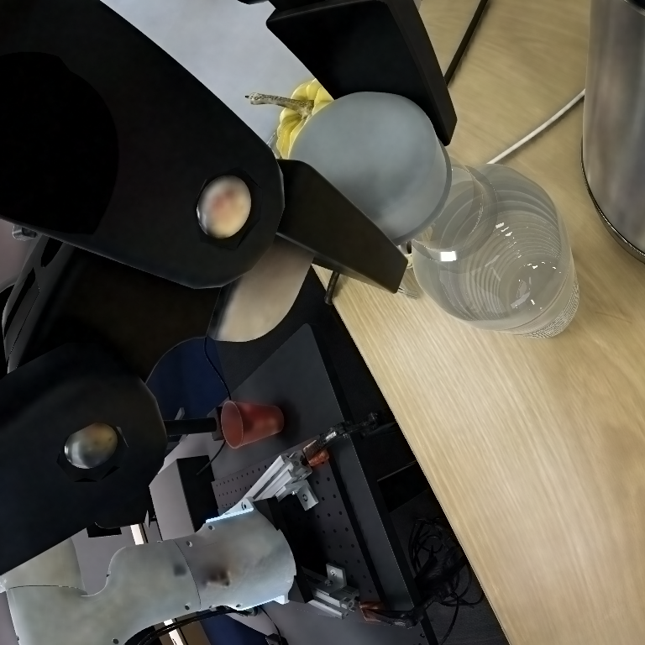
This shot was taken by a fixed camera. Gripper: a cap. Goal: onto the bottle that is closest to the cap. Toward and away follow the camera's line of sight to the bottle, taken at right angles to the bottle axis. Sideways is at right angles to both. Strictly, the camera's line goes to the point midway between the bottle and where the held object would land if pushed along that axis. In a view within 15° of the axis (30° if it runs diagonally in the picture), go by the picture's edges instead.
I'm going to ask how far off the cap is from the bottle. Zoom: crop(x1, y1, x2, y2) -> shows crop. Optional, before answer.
crop(250, 40, 580, 370)
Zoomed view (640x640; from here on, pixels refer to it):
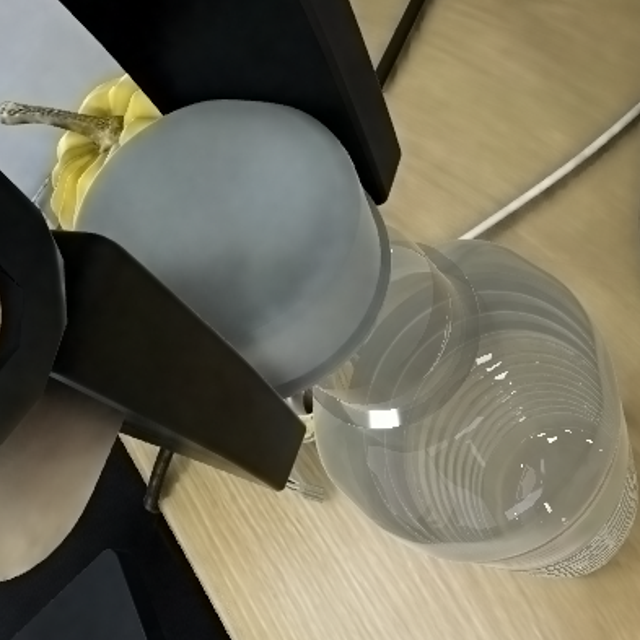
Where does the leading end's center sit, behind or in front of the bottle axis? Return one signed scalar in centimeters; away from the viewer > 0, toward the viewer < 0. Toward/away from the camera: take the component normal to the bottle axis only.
-0.63
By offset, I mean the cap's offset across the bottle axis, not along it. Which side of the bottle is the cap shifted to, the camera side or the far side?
The camera side, 6.3 mm.
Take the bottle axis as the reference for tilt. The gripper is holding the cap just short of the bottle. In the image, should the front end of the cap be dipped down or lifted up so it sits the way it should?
up
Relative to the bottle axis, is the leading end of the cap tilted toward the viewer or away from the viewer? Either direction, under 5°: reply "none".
Away
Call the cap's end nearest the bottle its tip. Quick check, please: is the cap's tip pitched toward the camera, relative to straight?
No
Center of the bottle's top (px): [371, 321]
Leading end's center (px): [246, 269]
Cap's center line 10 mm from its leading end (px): [208, 220]
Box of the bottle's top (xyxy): [300, 244, 453, 404]
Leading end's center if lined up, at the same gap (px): [231, 219]
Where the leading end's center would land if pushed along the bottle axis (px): [386, 364]
